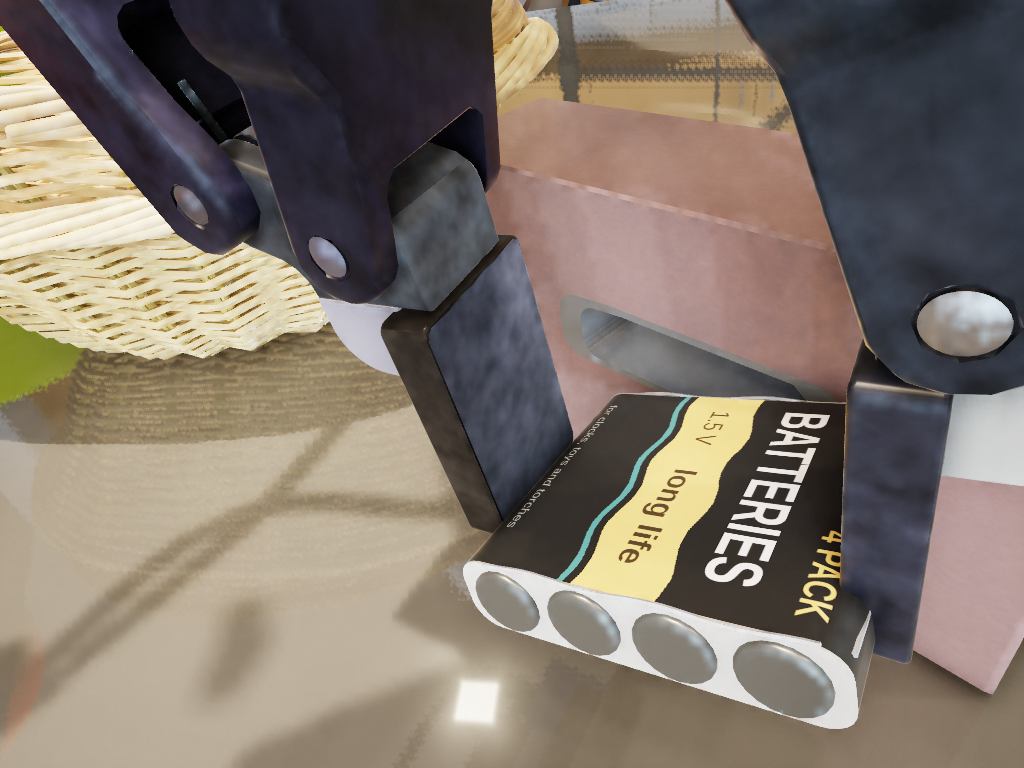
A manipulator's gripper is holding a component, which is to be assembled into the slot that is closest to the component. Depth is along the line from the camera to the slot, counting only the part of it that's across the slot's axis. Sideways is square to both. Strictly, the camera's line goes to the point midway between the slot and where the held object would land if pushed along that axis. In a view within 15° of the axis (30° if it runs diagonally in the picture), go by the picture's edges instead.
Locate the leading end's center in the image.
x=745, y=425

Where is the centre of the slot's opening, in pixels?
x=679, y=368

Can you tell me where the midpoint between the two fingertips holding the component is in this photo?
x=696, y=519

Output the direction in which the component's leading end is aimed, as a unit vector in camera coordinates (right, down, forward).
[0.54, -0.49, 0.69]

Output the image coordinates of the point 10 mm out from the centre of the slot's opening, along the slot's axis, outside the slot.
x=642, y=398

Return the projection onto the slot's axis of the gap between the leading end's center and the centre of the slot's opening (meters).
0.007

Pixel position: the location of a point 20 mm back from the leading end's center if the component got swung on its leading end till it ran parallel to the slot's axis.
x=663, y=503

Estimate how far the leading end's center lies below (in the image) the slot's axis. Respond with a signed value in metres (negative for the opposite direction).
0.014

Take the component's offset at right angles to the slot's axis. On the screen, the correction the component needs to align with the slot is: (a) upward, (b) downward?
(a) upward

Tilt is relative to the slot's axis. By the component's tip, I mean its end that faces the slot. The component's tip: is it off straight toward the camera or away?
Away, by 14°.

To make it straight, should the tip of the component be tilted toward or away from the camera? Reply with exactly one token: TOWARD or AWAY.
TOWARD

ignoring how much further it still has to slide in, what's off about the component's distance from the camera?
it's too close

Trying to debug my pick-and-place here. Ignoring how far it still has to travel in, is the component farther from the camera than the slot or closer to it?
Closer

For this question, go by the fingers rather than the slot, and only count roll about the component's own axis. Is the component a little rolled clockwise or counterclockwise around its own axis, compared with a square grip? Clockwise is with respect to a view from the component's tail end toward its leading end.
counterclockwise

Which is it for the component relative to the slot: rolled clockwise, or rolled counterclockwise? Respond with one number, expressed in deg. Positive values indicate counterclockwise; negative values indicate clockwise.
14

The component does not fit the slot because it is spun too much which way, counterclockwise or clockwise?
counterclockwise

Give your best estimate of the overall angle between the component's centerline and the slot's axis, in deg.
16
